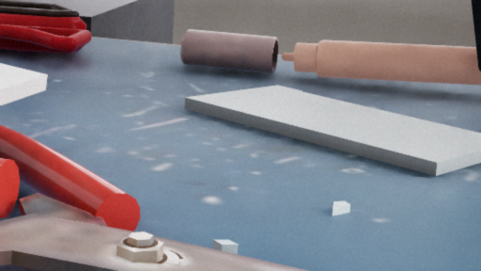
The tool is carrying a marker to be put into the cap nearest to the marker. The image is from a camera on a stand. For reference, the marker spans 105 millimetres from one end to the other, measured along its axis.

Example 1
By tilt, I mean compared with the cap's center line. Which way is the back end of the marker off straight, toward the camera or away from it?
Toward the camera, by 4°.
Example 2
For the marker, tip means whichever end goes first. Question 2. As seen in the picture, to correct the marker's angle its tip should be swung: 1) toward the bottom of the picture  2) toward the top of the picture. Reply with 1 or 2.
2
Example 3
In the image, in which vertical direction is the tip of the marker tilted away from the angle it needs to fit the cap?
Down
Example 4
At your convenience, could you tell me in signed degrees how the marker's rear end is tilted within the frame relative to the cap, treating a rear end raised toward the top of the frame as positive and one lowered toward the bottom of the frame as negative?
+3°
